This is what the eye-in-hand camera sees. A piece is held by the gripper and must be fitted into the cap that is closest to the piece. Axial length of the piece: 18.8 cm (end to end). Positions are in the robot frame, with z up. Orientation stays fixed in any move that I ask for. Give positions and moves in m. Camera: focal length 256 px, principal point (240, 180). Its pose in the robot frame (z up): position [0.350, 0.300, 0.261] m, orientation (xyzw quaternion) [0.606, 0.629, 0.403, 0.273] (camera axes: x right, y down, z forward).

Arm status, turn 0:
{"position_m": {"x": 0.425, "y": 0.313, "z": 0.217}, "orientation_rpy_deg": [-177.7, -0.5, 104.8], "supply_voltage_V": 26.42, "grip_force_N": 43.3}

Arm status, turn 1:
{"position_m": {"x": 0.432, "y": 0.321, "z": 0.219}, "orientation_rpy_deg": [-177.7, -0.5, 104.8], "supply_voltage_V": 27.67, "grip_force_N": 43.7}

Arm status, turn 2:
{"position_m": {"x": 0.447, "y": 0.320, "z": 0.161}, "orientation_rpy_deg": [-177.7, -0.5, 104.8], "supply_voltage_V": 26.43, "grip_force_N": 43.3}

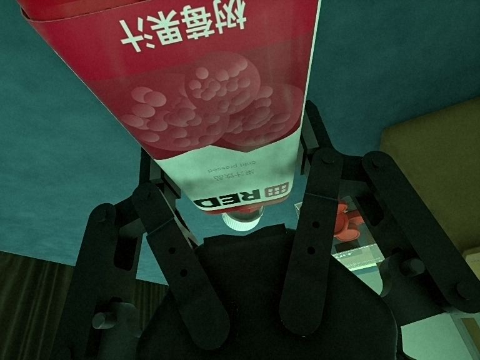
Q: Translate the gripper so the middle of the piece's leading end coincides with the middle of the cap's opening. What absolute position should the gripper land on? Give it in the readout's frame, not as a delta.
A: {"x": 0.465, "y": 0.320, "z": 0.159}

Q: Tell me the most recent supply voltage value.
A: 26.43 V

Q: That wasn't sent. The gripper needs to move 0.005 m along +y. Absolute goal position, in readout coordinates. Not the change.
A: {"x": 0.447, "y": 0.325, "z": 0.161}
